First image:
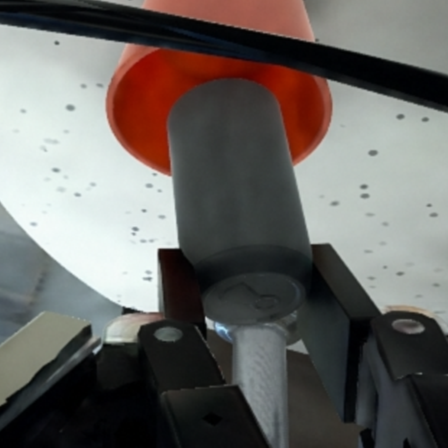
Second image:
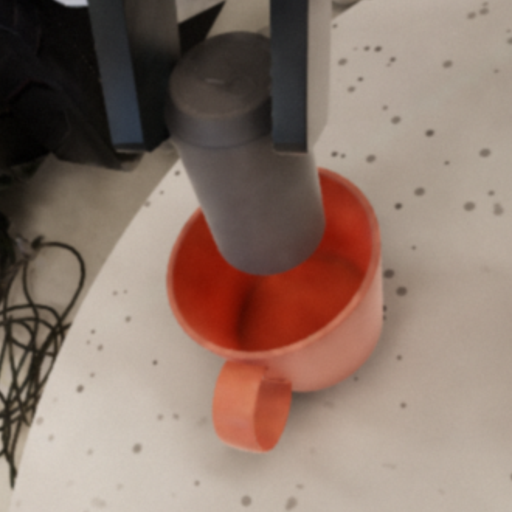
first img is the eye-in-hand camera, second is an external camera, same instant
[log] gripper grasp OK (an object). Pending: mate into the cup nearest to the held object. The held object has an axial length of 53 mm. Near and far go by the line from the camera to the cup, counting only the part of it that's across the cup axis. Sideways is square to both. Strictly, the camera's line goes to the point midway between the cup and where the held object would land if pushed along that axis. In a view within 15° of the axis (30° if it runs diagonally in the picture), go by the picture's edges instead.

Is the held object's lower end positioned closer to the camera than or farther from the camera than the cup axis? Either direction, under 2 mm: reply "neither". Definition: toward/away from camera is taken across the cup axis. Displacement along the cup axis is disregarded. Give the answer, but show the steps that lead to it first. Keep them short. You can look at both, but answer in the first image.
The first image: leading end at (222,114), cup at (216,117)
The second image: leading end at (270,231), cup at (266,255)
Let g be the gap along the axis, d the offset away from the first image's camera, and s the offset to the right in the first image
s ≈ 1.5 mm
In the first image it looks -0.9 mm out along the axis: 0.74 g + 0.67 d = -0.9
In the second image it looks 4.5 mm out along the axis: 0.6 g - 0.65 d - 0.47 s = 4.5
Solving: g = 3.3 mm, d = -5.0 mm
Answer: Closer

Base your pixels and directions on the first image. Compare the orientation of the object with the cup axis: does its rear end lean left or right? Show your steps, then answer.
Leading end at (222,114)
50 mm back along its center line: (249,287)
If it were straight, that would be at (212,289)
The difference has a component of 36.7 px right
At about 4.81 px/mm, that's 36.7 / 4.81 = 7.6 mm
Its rear end leans asin(7.6 / 50) = 9° that way, so its leading end points left
Answer: Right
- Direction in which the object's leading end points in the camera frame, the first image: [-0.02, -0.80, 0.59]
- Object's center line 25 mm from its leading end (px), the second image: (252,169)
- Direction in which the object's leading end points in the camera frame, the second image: [0.26, 0.42, 0.87]
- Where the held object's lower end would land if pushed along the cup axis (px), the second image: (274,238)
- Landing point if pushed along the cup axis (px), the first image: (222,104)

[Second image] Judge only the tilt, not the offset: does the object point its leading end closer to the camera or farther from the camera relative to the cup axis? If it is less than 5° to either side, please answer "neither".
neither

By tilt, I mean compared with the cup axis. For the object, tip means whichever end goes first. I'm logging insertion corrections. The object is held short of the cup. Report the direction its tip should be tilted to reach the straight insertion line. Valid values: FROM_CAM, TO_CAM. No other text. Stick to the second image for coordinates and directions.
TO_CAM
